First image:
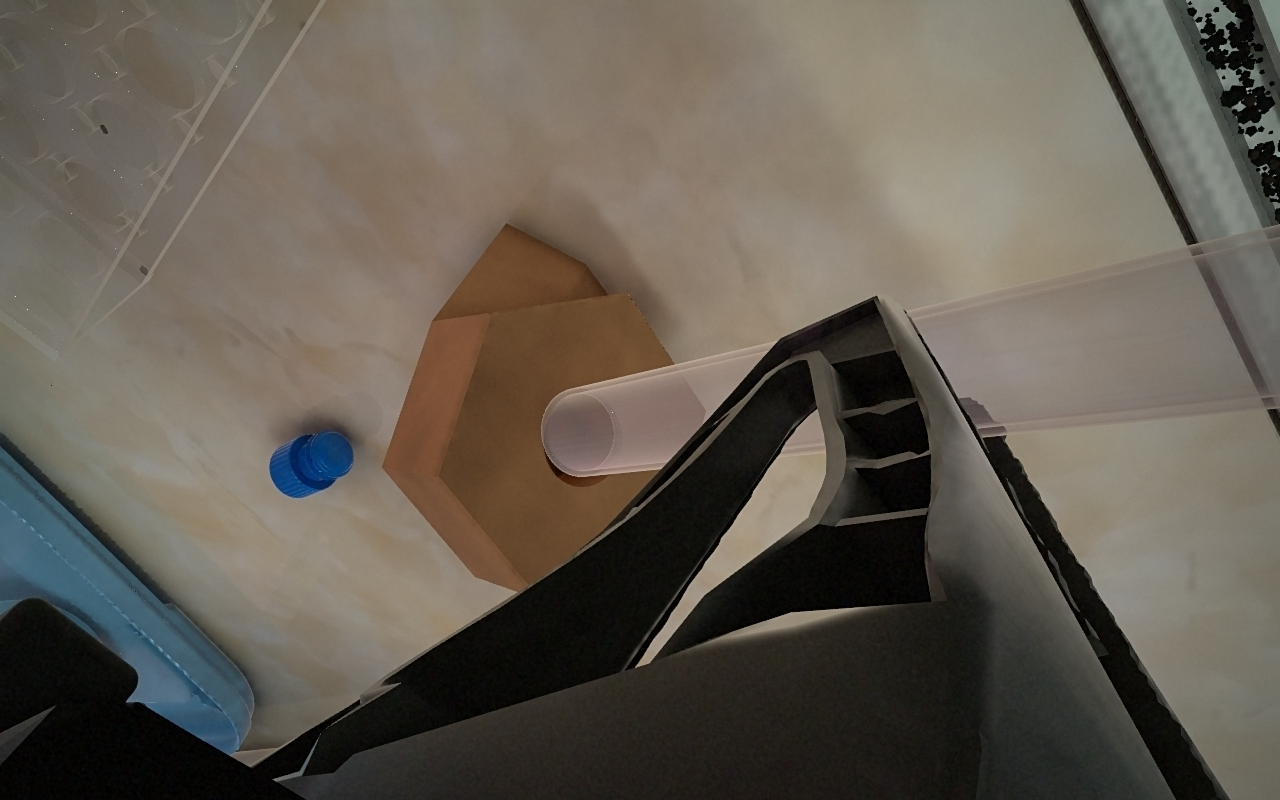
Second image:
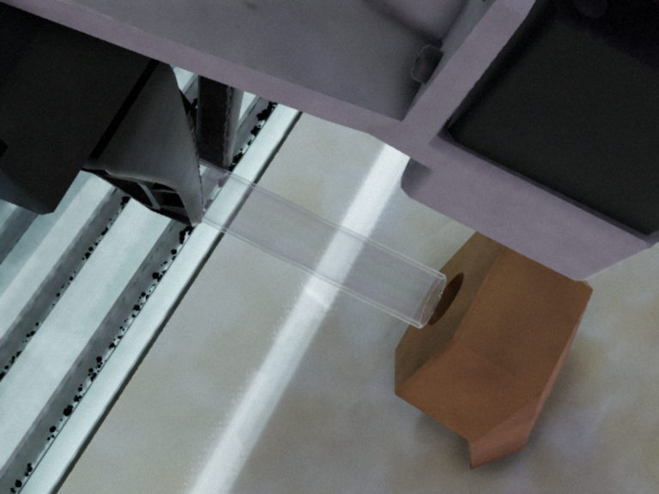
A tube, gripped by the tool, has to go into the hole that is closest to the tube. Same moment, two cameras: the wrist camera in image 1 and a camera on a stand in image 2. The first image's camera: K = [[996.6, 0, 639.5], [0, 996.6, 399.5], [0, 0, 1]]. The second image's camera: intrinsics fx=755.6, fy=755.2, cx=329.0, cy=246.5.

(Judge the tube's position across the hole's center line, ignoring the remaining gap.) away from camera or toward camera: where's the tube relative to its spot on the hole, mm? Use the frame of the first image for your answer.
toward camera, 2.7 mm
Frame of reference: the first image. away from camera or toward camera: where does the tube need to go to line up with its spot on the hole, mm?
away from camera, 2.7 mm
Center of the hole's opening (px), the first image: (584, 440)
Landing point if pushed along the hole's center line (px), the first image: (571, 431)
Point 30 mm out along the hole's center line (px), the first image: (689, 448)
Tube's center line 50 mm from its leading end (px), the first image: (773, 400)
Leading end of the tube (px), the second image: (432, 301)
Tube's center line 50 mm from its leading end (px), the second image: (256, 216)
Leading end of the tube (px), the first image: (580, 432)
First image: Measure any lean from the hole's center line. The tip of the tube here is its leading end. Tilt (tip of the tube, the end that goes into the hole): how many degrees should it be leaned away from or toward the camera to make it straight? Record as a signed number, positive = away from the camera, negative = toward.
-2°
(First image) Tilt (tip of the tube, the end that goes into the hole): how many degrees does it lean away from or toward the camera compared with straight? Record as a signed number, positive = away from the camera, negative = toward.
2°
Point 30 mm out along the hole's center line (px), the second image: (348, 236)
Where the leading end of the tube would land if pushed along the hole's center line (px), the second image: (441, 307)
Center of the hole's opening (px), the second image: (445, 298)
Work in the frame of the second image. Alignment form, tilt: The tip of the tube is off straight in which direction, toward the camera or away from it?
The tip is off straight by 2° toward the camera.
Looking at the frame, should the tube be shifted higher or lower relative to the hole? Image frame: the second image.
Higher
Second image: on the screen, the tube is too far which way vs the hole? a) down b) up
a
